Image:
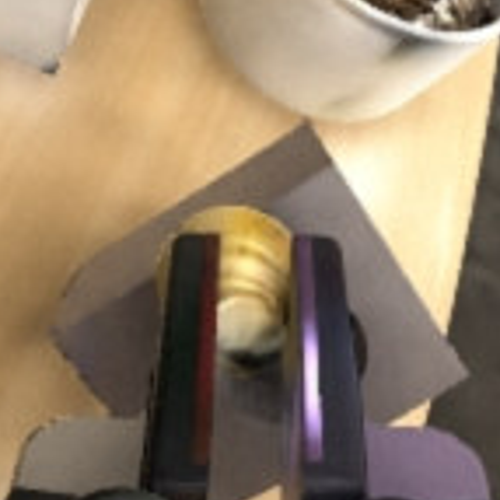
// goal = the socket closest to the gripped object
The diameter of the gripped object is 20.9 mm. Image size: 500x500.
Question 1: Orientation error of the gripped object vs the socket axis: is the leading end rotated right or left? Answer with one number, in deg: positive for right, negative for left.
-2
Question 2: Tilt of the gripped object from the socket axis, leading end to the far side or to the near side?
Far side
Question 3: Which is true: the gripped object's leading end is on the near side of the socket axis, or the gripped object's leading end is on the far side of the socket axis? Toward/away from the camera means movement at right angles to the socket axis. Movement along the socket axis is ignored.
Near side
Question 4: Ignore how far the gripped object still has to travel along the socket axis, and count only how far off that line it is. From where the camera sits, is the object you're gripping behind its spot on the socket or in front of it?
In front
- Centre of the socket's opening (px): [290, 359]
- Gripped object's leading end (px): [230, 278]
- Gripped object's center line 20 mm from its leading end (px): [236, 325]
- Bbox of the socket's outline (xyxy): [213, 289, 367, 423]
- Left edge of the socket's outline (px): [212, 368]
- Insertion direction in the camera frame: [-0.02, -0.12, 0.99]
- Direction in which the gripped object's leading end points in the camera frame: [-0.04, -0.02, 1.00]
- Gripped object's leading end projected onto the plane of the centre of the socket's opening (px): [230, 272]
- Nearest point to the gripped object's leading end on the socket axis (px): [292, 366]
